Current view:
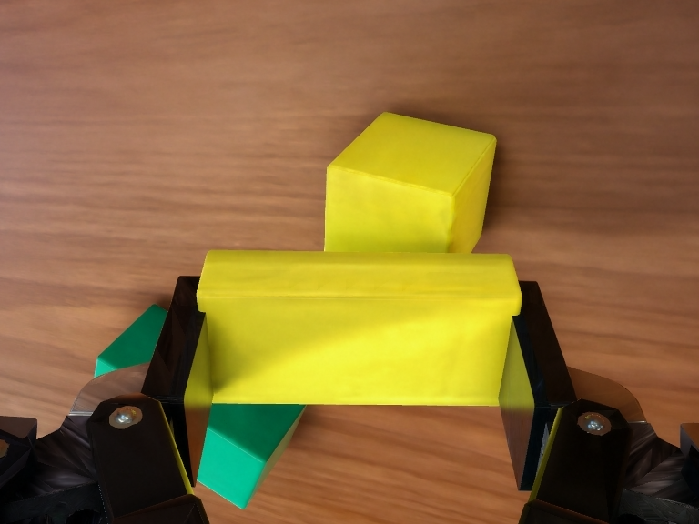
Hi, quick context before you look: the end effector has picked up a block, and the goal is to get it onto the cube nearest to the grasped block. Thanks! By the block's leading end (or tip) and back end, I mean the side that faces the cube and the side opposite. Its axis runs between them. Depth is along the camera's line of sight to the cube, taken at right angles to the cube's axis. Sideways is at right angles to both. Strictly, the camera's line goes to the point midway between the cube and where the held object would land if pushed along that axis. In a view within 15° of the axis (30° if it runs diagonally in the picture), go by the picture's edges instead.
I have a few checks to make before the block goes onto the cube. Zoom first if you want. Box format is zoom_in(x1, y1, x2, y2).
zoom_in(100, 94, 530, 524)
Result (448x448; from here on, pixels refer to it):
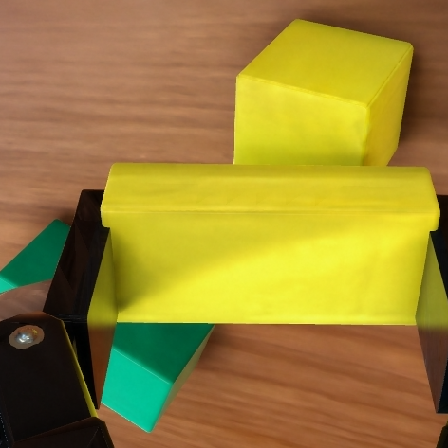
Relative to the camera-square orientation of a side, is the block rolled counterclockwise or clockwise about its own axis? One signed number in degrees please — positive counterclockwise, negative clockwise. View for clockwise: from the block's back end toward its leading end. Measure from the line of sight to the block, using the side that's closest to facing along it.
-2.2
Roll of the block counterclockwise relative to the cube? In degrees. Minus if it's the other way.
+0.3
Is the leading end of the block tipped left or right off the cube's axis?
Left
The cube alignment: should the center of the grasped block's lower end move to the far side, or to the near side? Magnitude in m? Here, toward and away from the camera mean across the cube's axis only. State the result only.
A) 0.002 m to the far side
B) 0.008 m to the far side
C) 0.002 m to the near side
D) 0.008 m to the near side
D
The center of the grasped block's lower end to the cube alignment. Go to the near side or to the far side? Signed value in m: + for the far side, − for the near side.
-0.008
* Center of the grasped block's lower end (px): (268, 221)
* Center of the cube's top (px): (295, 149)
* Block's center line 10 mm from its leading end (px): (269, 254)
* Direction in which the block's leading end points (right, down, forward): [0.00, -0.58, 0.82]
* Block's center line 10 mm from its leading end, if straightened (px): (247, 251)
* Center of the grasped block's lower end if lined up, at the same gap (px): (267, 185)
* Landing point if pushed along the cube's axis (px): (295, 184)
